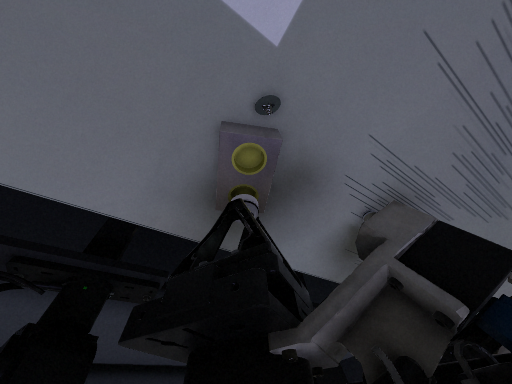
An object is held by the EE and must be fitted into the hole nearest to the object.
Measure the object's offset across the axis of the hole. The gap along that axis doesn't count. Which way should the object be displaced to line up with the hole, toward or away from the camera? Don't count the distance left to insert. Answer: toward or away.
away
